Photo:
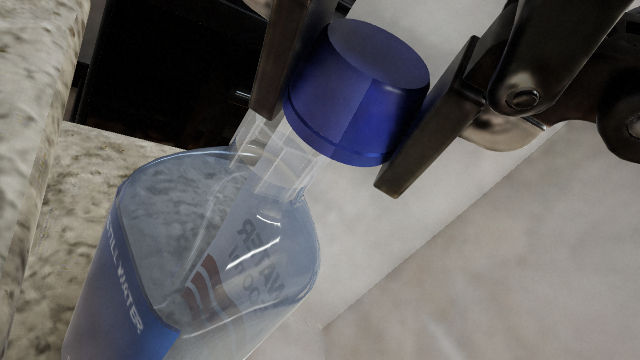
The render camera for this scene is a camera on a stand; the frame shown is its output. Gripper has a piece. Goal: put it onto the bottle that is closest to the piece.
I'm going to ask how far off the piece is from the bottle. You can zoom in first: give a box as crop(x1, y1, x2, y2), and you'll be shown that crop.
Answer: crop(210, 0, 490, 280)
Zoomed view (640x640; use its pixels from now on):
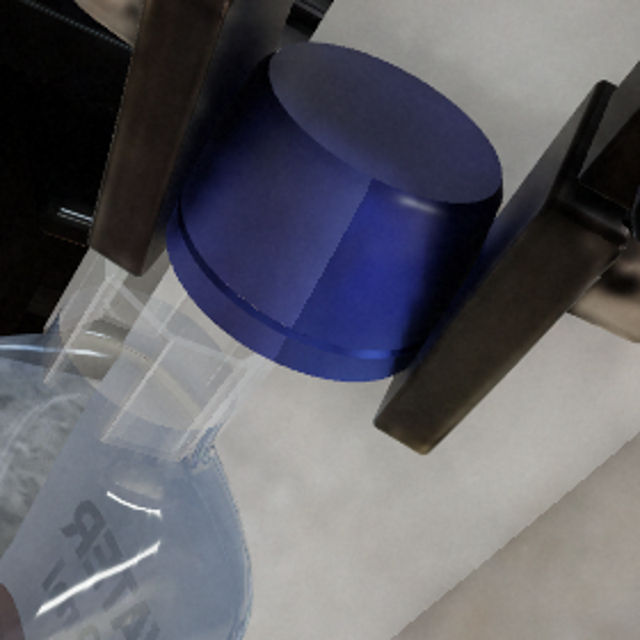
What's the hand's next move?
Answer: Swing the piece's top 7.2° to the right and 8.8° further from the camera, pivoting on its bottom. Shift the piece 9.0 mm to the left and 2.3 mm further from the camera. Then guide it straight on.
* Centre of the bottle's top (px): (197, 287)
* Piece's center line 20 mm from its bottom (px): (381, 131)
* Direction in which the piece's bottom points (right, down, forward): [-0.37, 0.63, 0.68]
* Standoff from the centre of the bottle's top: 9.4 mm
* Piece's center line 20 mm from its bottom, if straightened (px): (408, 136)
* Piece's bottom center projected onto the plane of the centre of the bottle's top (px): (253, 339)
